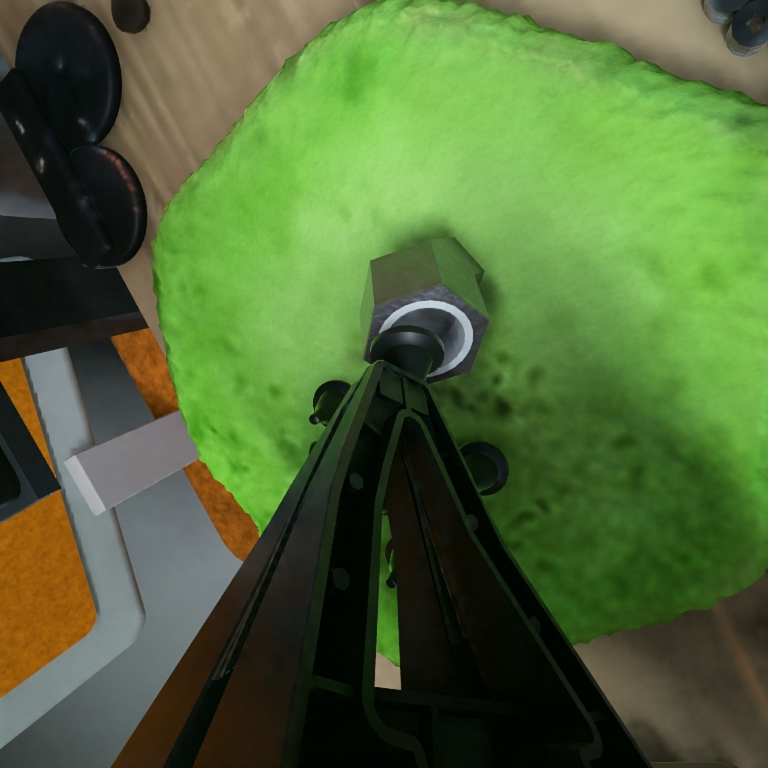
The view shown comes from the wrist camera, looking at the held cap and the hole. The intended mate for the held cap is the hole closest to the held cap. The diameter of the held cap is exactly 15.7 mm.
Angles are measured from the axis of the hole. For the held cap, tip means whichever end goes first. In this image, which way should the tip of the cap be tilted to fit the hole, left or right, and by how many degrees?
Left, 7 degrees

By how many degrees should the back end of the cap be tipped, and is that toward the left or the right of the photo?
7°, toward the right.

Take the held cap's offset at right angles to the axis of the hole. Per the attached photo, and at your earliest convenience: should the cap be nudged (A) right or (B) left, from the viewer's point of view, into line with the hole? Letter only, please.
A

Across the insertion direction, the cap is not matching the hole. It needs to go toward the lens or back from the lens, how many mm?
Back from the lens, 1 mm.

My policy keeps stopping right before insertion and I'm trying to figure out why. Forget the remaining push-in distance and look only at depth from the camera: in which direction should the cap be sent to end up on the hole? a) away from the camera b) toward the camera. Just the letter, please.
a

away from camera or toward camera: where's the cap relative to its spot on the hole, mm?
toward camera, 1 mm

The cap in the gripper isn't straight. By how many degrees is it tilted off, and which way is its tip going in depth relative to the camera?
11°, tip toward the camera

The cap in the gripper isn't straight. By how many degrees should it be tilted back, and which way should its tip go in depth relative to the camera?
11°, tip away from the camera
